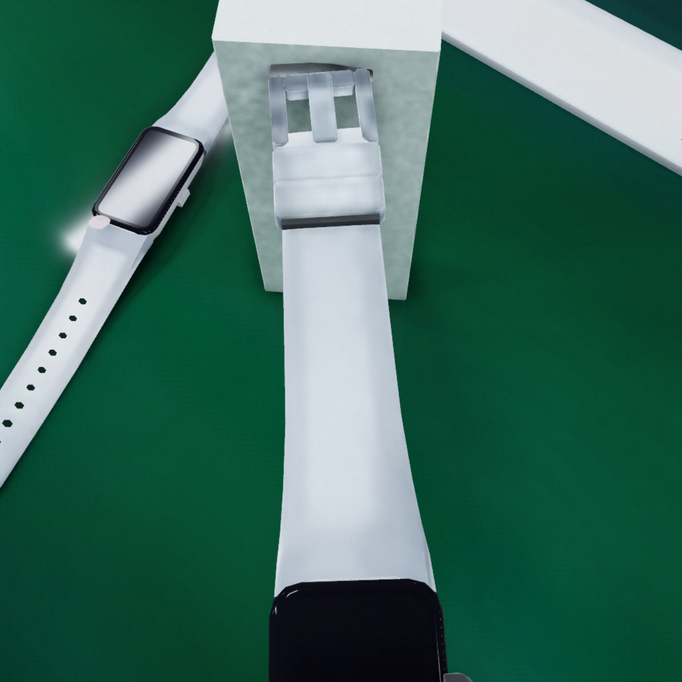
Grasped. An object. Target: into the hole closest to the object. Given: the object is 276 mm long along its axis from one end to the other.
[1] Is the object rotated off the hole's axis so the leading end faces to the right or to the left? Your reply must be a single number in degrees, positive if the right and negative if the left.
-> -7
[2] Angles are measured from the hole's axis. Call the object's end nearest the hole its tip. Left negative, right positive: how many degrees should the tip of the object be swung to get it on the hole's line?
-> 7°
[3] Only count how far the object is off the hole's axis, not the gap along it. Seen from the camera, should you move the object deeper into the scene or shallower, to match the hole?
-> Deeper
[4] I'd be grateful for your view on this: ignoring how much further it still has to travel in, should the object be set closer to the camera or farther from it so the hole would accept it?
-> farther
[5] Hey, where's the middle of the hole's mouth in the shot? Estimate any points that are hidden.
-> (320, 71)
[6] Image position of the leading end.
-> (319, 73)
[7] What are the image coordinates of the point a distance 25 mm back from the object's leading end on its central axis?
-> (324, 174)
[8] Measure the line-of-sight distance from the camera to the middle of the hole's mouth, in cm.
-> 16.8 cm
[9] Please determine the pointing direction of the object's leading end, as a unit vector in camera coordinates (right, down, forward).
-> [-0.05, -0.91, 0.40]
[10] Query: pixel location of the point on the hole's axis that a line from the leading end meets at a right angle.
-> (318, 85)
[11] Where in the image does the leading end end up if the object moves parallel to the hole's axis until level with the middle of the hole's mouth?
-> (321, 58)
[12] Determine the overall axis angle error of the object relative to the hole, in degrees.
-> 7
